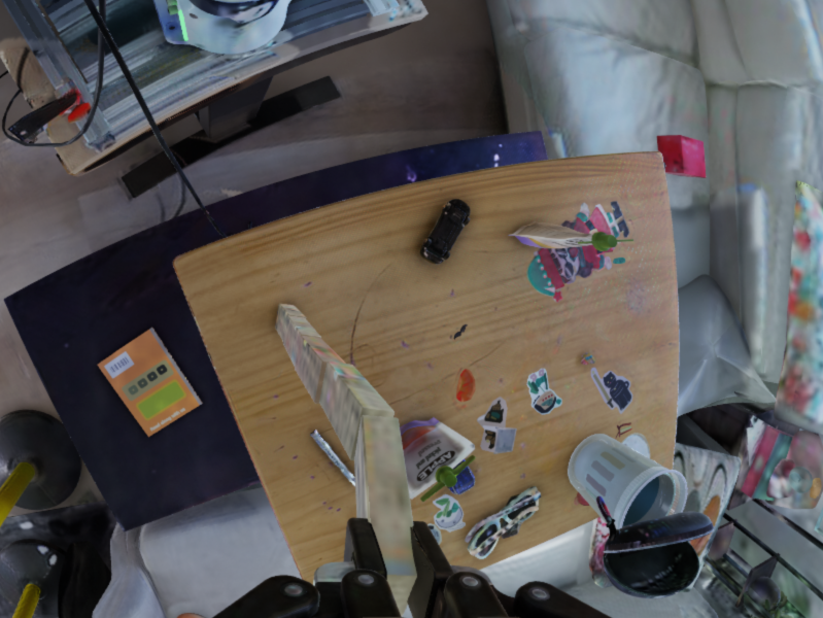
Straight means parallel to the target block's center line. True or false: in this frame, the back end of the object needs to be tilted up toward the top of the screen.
True
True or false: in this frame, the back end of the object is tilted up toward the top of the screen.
False
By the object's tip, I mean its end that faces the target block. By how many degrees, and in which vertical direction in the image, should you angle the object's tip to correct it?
17° down
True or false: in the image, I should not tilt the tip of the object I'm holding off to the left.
False
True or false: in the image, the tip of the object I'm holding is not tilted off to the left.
True
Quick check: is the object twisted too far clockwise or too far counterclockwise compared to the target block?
counterclockwise
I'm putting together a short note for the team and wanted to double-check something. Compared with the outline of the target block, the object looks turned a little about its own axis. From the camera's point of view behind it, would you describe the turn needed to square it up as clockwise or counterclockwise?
Clockwise
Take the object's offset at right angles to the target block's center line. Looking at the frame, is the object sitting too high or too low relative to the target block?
Too high
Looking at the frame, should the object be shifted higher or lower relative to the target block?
Lower
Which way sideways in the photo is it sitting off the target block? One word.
left
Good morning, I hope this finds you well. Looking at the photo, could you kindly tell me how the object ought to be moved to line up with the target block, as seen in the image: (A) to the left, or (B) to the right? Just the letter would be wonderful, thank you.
B
